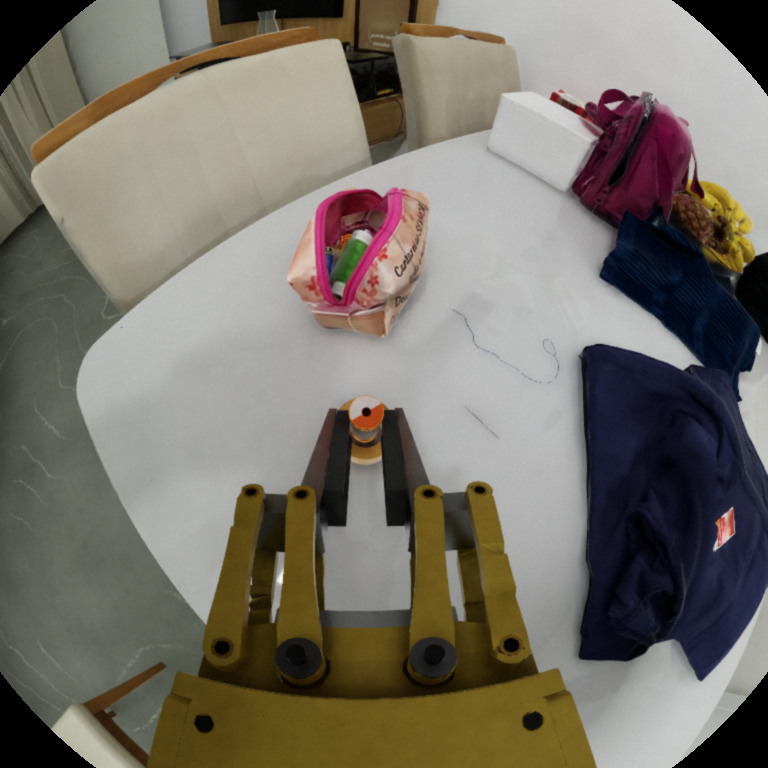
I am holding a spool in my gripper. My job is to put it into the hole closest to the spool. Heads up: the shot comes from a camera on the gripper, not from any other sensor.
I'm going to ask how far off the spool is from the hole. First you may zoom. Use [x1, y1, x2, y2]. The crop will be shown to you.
[330, 370, 430, 470]
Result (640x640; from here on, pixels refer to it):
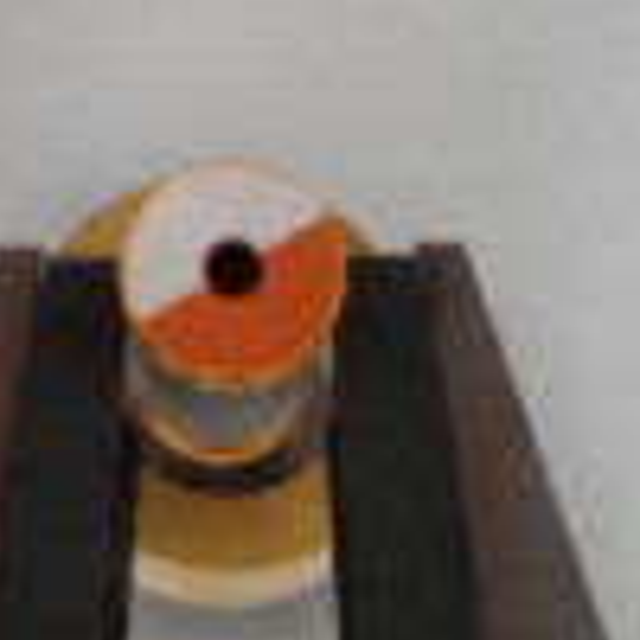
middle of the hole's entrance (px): [222, 366]
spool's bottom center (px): [221, 379]
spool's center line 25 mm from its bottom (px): [225, 340]
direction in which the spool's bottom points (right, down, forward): [-0.07, 0.28, 0.96]
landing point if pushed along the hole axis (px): [220, 390]
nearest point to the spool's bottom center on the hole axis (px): [223, 354]
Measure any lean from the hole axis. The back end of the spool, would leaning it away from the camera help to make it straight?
Yes
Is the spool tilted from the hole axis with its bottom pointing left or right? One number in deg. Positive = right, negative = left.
0
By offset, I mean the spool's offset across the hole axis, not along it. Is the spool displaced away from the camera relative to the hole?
No
